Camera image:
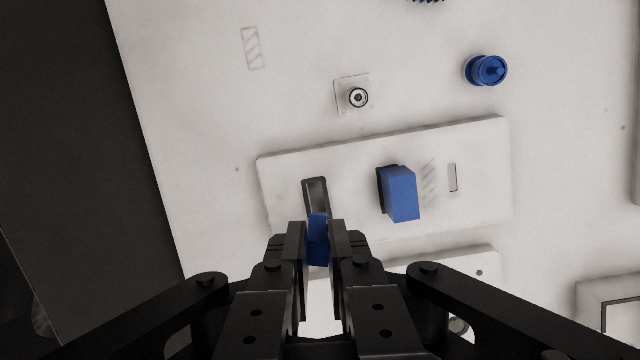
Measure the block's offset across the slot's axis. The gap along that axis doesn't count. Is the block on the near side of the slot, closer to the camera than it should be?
No
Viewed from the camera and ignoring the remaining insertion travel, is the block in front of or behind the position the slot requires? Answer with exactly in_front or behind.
behind
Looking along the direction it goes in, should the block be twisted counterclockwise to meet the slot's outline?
Yes.
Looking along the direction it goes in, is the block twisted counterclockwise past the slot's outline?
No.
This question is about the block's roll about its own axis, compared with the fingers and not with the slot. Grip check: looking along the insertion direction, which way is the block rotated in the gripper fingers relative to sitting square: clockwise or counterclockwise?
Clockwise
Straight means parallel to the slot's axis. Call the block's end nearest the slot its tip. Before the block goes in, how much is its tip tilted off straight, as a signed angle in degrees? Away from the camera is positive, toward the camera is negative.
+5°
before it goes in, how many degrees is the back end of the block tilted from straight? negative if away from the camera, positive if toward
+5°
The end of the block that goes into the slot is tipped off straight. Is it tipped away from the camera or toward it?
away
